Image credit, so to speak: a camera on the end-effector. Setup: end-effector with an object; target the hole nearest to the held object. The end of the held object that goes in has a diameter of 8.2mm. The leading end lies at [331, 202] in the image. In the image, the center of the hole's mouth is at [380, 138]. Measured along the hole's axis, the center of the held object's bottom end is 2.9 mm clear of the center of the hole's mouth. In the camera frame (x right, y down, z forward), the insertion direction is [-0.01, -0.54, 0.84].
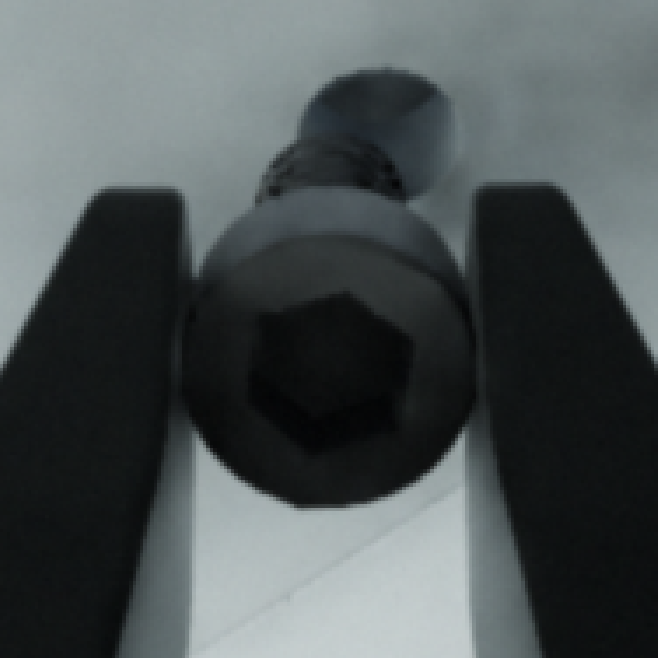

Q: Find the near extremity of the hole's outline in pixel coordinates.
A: [377, 69]
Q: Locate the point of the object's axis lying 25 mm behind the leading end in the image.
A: [329, 351]
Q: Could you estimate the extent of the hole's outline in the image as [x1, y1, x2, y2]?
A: [301, 69, 458, 205]
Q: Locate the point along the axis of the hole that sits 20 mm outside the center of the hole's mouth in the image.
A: [394, 354]
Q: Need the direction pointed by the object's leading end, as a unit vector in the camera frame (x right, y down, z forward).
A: [0.00, -0.26, 0.97]
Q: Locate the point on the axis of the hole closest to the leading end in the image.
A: [382, 166]
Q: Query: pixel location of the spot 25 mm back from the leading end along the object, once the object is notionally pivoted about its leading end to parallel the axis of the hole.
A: [340, 499]
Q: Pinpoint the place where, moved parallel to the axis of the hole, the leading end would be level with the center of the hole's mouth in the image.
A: [330, 174]
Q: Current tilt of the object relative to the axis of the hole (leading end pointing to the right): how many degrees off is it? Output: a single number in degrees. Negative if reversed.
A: 0
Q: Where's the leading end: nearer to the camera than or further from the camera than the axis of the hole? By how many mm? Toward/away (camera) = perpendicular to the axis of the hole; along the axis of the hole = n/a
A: further, 2.2 mm
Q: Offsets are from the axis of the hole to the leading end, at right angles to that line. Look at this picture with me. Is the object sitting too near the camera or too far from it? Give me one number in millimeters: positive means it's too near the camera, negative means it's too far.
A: -2.2 mm
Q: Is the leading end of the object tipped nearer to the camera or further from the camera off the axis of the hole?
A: further
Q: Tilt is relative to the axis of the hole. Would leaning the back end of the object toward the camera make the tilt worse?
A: Yes
